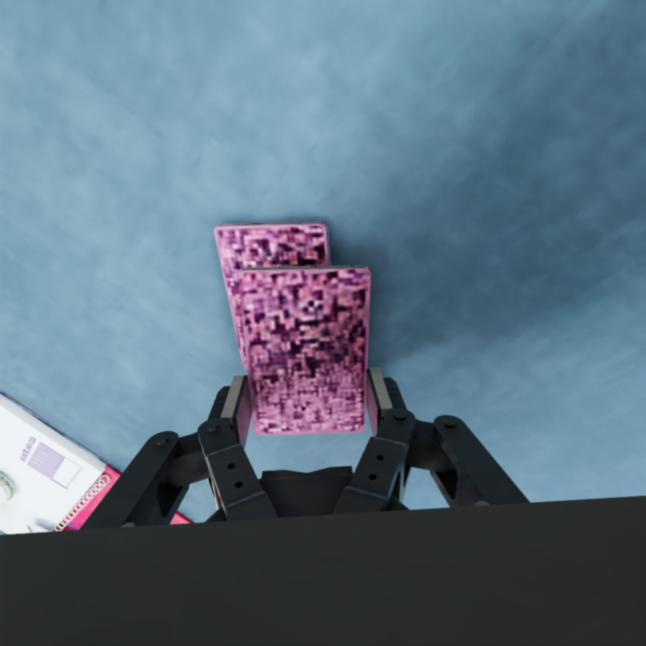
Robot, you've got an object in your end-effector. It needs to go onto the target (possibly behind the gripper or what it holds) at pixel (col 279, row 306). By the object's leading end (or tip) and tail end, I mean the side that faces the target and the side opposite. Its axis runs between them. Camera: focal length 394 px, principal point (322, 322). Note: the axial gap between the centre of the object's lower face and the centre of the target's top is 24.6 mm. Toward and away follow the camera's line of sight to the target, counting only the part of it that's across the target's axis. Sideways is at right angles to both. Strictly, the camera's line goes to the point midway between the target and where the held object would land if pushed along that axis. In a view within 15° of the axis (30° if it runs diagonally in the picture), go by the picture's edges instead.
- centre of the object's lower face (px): (307, 353)
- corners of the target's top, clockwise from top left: (212, 226), (325, 223), (337, 376), (243, 370)
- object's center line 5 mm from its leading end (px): (307, 358)
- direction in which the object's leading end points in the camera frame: [-0.03, -0.39, 0.92]
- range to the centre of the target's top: 21.8 cm
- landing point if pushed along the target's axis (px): (318, 329)
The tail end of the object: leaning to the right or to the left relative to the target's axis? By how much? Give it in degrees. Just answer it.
right, 9°
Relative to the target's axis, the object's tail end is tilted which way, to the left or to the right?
right
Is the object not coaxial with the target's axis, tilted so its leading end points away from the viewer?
yes
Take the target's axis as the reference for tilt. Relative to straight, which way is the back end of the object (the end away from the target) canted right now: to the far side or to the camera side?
Camera side
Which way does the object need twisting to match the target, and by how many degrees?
Counterclockwise, 3°
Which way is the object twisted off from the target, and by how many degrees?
Clockwise, 3°
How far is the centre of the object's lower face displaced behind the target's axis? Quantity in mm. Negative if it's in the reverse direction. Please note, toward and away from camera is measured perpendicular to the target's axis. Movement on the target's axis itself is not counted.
1
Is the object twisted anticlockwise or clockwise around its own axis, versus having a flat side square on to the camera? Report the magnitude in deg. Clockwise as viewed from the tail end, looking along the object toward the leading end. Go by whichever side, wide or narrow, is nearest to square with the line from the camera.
anticlockwise, 2°
